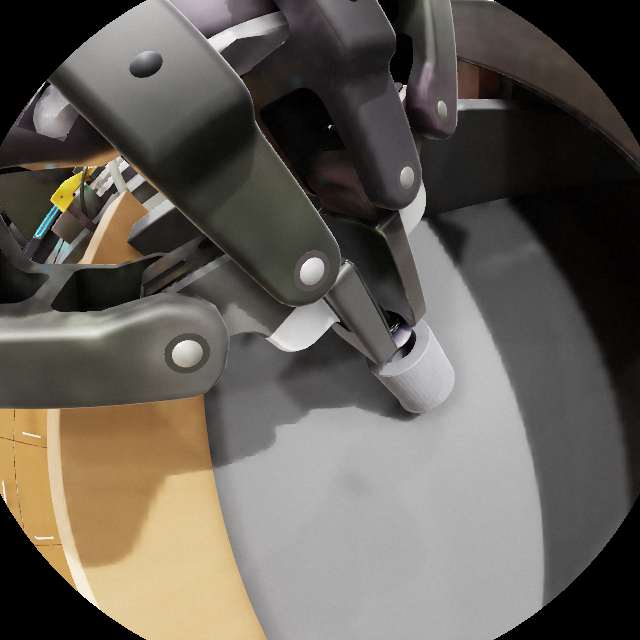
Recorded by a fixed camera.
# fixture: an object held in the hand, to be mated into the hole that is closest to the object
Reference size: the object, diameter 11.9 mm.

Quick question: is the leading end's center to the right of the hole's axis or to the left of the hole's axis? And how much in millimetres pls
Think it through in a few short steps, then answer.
Leading end at (397, 337), hole at (396, 343)
Gap along the axis ≈ 2.5 mm
Pushed straight in, it lands at (401, 342)
Its miss has a component of 5.0 px to the right
Scale that way ≈ 3.11 px/mm
Offset = 5.0 / 3.11 = 1.6 mm
Answer: 1.6 mm right
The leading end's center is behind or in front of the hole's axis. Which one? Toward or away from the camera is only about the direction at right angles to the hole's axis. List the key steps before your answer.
Leading end at (397, 337), hole at (396, 343)
Gap along the axis ≈ 2.5 mm
Pushed straight in, it lands at (401, 342)
Its miss has a component of 1.8 px toward the viewer
Scale that way ≈ 2.04 px/mm
Offset = 1.8 / 2.04 = 0.9 mm
Answer: In front
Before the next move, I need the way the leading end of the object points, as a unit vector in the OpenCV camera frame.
[0.69, 0.64, 0.35]
